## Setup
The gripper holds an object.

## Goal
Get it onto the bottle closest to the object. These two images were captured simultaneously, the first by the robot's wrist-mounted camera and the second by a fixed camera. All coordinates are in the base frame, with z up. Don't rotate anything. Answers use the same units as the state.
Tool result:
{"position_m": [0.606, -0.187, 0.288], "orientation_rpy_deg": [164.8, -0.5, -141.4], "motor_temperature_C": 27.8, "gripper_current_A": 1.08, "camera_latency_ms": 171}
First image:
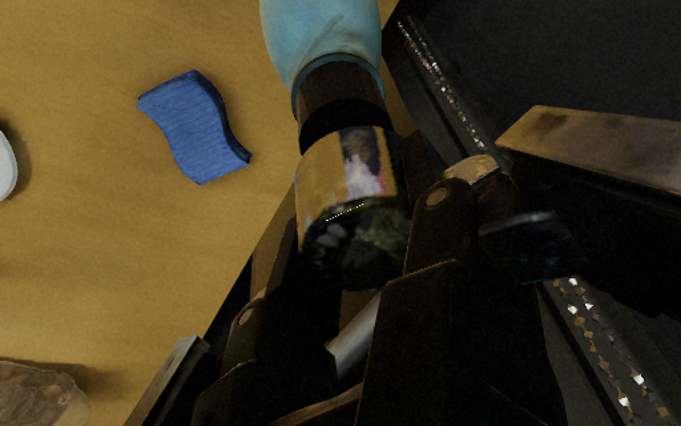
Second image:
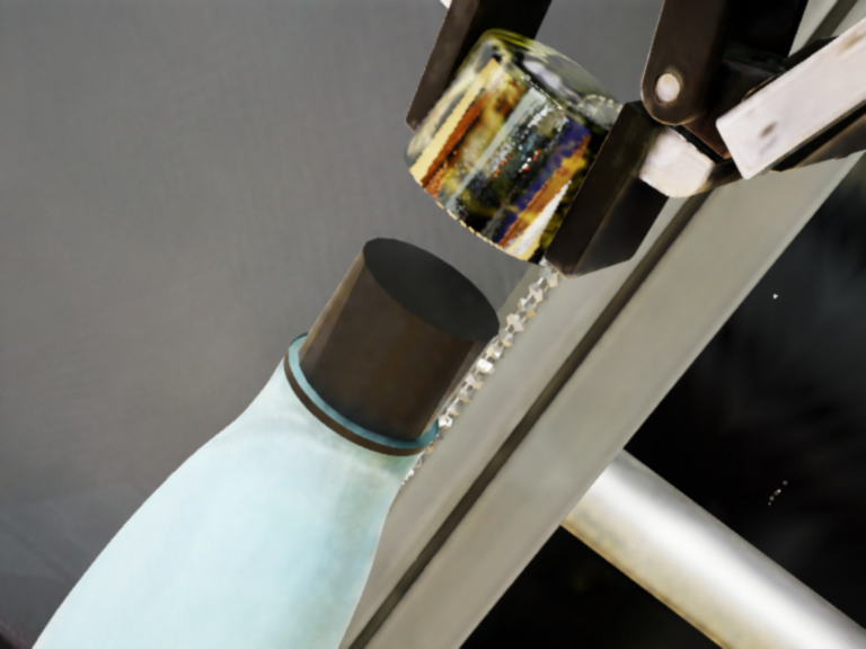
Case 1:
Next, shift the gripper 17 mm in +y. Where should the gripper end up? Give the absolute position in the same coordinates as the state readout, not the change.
[0.606, -0.170, 0.288]
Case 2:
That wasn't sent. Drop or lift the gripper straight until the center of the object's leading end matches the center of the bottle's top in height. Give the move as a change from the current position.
[0.000, 0.000, -0.021]
